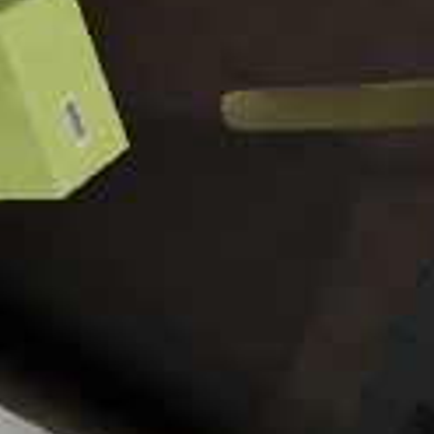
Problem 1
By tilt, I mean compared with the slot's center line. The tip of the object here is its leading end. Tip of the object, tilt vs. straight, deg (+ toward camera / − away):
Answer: 6°

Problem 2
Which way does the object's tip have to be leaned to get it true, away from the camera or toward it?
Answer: Away

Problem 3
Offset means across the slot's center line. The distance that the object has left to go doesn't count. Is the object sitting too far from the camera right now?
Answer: Yes

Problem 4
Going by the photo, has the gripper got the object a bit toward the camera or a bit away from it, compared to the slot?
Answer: A bit away from the camera, 2 mm.

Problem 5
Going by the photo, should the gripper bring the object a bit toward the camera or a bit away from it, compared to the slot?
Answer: A bit toward the camera, 2 mm.
